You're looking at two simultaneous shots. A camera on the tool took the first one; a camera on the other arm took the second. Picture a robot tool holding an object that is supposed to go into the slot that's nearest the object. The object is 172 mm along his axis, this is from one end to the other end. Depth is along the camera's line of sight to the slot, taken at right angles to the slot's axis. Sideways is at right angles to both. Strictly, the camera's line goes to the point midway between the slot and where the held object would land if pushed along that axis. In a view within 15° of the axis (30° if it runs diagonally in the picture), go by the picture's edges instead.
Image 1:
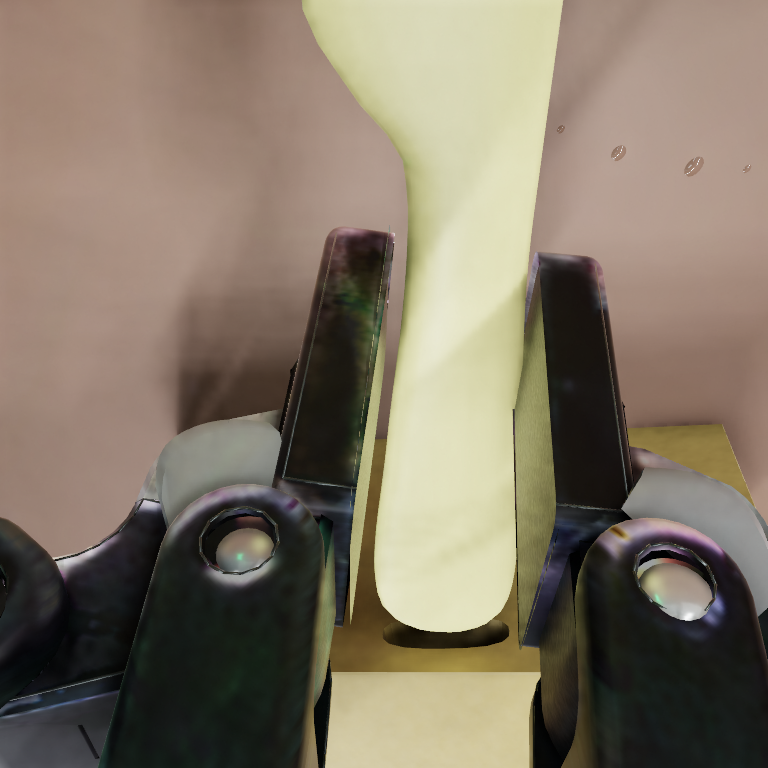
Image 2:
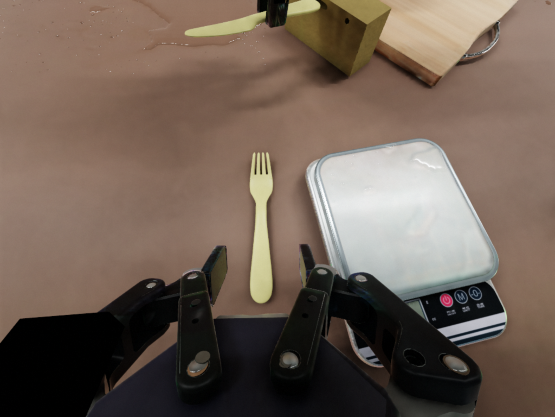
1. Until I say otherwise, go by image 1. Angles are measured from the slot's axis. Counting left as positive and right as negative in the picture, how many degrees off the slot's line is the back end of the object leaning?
-7°

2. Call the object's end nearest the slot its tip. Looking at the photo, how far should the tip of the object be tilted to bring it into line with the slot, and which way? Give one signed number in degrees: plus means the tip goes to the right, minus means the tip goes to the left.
7°

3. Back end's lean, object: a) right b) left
a

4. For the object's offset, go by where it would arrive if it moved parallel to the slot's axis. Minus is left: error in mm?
-0.9 mm

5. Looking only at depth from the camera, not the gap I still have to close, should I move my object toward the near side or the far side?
Toward the far side.

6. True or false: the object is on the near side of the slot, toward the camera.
True

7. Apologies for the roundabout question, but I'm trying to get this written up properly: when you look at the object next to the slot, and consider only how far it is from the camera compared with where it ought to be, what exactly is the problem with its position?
It's too close to the camera

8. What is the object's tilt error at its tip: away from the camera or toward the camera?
The tip is off by 9° away from the camera.
